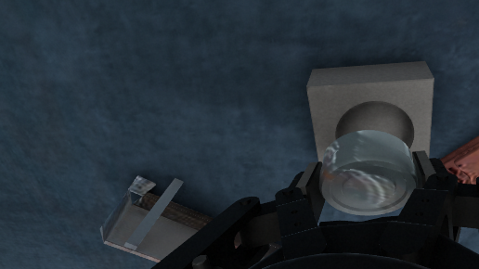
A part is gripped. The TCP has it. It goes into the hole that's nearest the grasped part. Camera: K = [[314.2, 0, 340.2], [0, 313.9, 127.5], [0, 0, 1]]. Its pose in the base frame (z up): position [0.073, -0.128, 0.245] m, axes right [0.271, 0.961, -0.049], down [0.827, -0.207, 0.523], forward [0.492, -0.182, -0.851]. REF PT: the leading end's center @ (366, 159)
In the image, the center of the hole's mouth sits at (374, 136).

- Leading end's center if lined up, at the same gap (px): (376, 167)
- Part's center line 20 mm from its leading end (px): (368, 187)
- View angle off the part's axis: 50°
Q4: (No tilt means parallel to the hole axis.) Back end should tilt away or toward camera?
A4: toward
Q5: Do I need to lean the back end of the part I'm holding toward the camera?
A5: Yes.
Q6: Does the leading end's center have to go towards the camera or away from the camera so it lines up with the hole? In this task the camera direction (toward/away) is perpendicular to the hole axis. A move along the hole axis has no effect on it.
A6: Away
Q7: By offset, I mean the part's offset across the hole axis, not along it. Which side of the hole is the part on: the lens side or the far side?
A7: the lens side
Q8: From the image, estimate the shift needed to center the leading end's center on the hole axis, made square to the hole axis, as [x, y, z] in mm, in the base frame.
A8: [7.1, 4.5, 0.0]
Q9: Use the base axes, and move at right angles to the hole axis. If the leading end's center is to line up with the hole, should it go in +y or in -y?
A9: +y
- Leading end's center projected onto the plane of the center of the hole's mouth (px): (365, 128)
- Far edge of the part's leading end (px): (368, 184)
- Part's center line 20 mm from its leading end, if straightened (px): (367, 182)
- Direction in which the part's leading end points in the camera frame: [0.02, -0.69, 0.72]
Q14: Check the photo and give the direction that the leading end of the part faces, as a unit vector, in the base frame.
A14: [-0.21, 0.03, -0.98]
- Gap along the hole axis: 33.8 mm
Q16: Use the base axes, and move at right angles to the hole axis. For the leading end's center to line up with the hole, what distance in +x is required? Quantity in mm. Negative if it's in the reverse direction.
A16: 7.1
